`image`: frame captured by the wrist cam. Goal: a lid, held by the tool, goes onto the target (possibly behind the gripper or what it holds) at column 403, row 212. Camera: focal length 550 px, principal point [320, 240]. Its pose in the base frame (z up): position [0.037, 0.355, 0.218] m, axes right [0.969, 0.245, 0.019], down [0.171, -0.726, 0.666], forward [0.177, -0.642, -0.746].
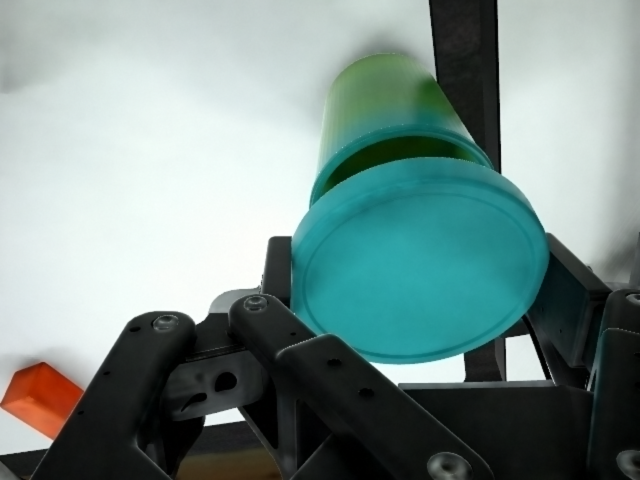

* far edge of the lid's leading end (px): [428, 338]
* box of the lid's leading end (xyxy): [288, 156, 538, 341]
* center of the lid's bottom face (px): [411, 262]

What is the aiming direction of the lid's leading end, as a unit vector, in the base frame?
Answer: [-0.01, -0.02, -1.00]
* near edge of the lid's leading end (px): [390, 160]

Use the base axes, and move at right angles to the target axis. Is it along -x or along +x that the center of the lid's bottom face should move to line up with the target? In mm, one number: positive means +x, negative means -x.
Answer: +6

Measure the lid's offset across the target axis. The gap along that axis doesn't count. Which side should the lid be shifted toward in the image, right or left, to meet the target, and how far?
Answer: Right, 1 mm

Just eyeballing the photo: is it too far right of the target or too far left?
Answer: It's too far left.
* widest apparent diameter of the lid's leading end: 254 px
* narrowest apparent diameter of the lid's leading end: 181 px

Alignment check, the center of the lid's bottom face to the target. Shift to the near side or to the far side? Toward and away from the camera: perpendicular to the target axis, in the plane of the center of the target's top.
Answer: far side
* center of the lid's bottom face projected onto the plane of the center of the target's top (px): [396, 189]
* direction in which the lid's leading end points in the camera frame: [-0.04, -0.65, 0.76]
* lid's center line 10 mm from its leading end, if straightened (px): [417, 287]

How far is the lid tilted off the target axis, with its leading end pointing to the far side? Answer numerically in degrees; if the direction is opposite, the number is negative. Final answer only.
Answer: +1

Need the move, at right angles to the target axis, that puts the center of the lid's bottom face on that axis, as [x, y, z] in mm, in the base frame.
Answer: [5.8, -8.9, 0.0]

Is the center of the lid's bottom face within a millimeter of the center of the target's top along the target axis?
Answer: no
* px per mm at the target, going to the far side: 2.2
